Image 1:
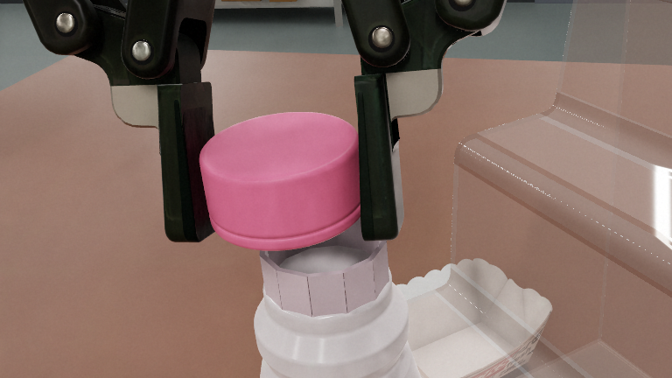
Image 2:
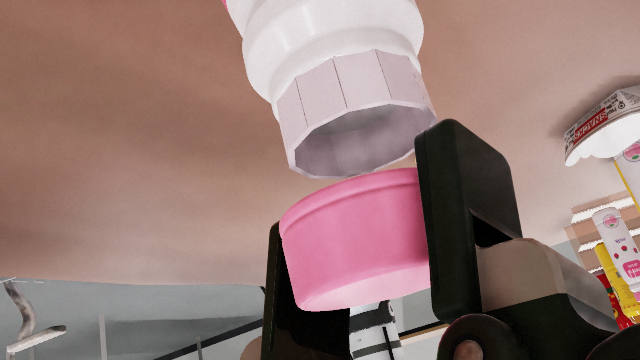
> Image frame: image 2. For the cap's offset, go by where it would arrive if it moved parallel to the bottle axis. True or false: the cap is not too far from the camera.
False

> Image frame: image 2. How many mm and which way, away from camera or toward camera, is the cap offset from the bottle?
7 mm away from the camera.

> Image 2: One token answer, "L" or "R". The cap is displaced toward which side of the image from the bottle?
L
